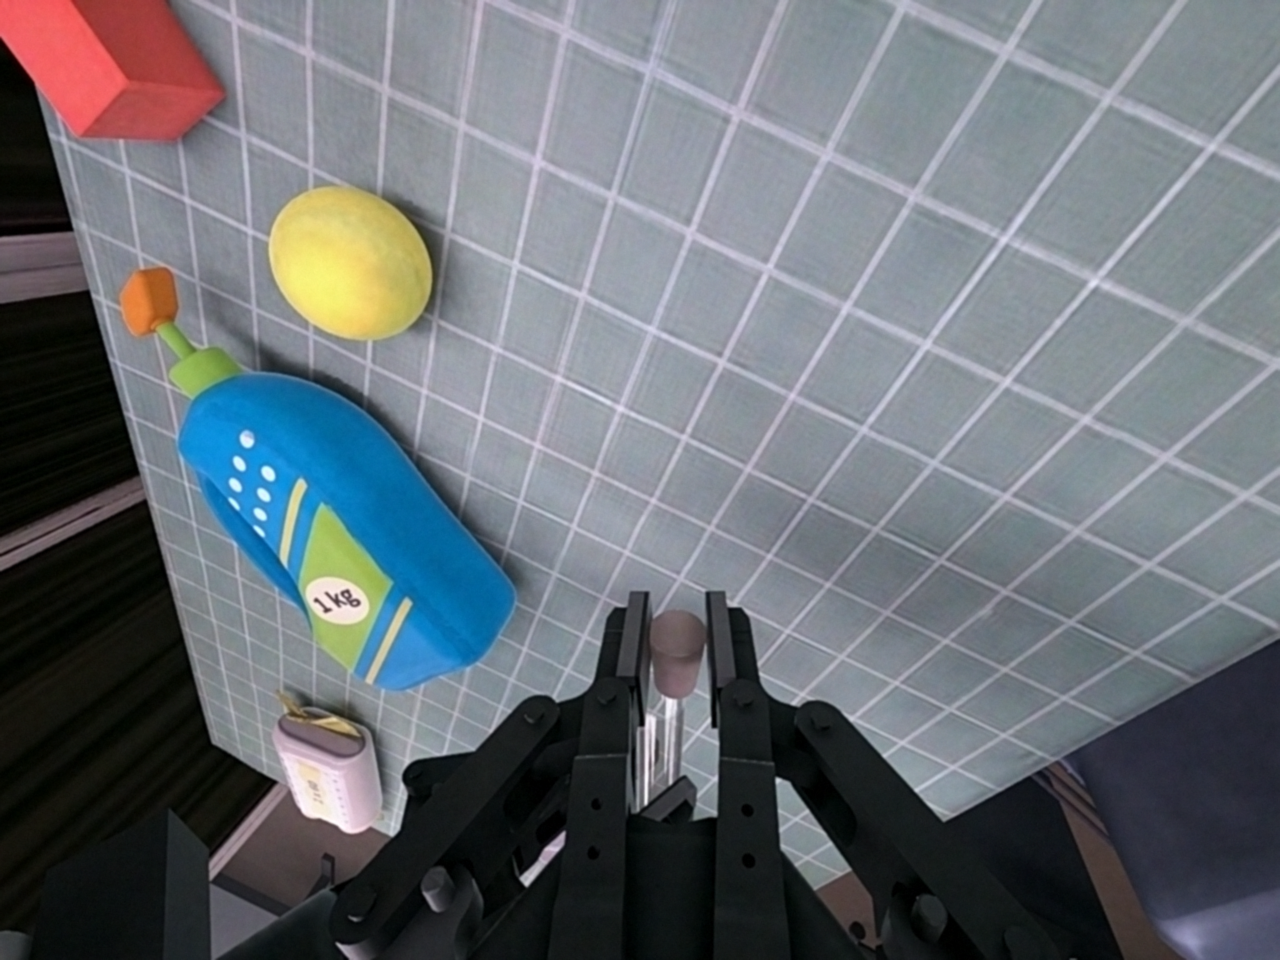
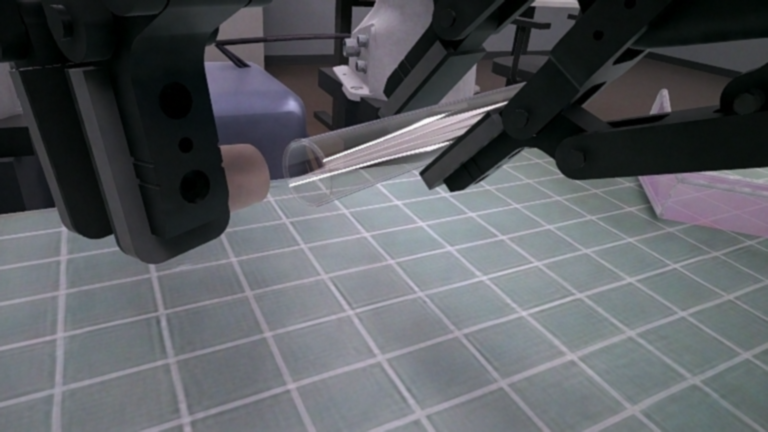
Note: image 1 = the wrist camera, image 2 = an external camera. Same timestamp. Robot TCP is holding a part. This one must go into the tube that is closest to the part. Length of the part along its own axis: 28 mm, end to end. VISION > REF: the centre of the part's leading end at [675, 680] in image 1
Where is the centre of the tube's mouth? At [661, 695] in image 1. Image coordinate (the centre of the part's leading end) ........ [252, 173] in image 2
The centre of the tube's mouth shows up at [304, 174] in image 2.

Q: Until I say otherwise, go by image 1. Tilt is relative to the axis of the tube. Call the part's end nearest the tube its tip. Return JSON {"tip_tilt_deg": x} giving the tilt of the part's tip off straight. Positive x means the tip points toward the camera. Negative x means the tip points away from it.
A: {"tip_tilt_deg": -3.0}
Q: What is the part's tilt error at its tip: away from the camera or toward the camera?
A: The tip is off by 3.0° away from the camera.
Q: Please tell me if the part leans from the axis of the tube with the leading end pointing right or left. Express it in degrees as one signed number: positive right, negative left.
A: +0.1
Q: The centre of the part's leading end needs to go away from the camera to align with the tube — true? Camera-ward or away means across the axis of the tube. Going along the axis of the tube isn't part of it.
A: yes
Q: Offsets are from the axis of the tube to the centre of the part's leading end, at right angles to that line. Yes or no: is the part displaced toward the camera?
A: Yes
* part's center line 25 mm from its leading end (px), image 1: [677, 636]
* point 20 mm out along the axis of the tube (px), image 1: [662, 660]
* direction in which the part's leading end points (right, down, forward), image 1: [0.01, 0.82, 0.57]
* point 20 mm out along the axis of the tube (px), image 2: [242, 194]
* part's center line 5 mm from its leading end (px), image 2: [236, 177]
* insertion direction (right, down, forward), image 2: [0.65, -0.30, 0.69]
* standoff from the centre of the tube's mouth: 13.0 mm
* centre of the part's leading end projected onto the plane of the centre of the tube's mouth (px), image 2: [292, 161]
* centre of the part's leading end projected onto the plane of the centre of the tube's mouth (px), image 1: [674, 703]
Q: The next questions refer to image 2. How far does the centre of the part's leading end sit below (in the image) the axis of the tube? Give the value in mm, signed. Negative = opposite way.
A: -4.4
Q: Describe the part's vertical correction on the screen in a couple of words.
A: Move it down
